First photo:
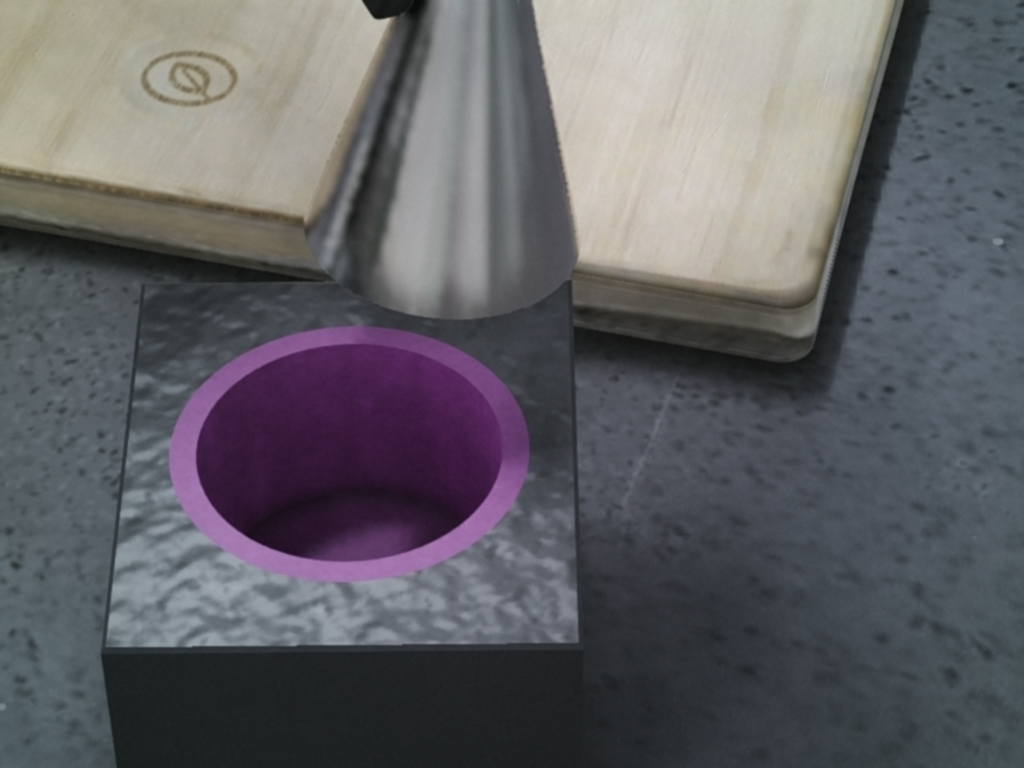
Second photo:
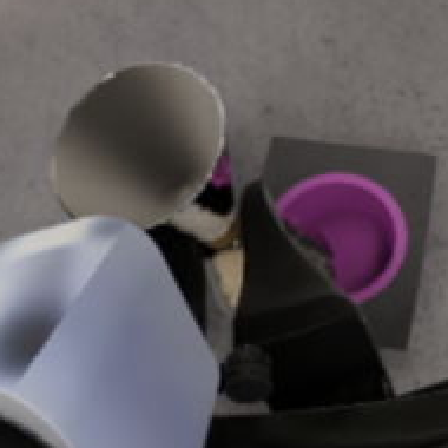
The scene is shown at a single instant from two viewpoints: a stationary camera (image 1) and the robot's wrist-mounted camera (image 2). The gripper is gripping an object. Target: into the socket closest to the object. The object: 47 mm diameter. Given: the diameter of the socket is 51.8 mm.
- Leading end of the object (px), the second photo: (272, 273)
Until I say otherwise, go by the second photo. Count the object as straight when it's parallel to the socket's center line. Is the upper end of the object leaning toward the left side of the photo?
Yes
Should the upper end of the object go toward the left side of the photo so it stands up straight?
No
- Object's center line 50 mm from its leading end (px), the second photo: (229, 234)
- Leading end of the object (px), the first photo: (442, 232)
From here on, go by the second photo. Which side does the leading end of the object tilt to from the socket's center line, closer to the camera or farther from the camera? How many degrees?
Farther, 0.2°
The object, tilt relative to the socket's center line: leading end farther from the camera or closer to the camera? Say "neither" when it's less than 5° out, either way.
neither
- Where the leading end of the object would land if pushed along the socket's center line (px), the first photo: (445, 340)
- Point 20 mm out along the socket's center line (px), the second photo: (331, 221)
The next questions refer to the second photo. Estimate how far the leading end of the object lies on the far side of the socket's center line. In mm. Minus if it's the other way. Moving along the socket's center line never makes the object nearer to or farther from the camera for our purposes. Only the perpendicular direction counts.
-15.0
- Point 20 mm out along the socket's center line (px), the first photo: (344, 363)
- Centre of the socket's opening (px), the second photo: (334, 237)
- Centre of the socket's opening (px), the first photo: (349, 449)
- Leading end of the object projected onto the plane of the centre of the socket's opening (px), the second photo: (281, 290)
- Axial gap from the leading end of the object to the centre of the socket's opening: 25.2 mm
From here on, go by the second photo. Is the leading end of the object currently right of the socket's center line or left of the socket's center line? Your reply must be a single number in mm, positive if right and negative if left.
-27.1
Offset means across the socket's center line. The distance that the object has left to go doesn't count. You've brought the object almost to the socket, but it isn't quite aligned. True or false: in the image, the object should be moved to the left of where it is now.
False
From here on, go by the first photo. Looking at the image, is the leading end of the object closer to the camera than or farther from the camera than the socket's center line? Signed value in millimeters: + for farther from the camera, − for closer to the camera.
25.7
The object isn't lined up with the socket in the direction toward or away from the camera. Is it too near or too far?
Too far
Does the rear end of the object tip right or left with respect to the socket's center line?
Right
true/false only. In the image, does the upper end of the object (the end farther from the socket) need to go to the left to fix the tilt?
true
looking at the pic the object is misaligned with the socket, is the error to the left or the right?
to the right
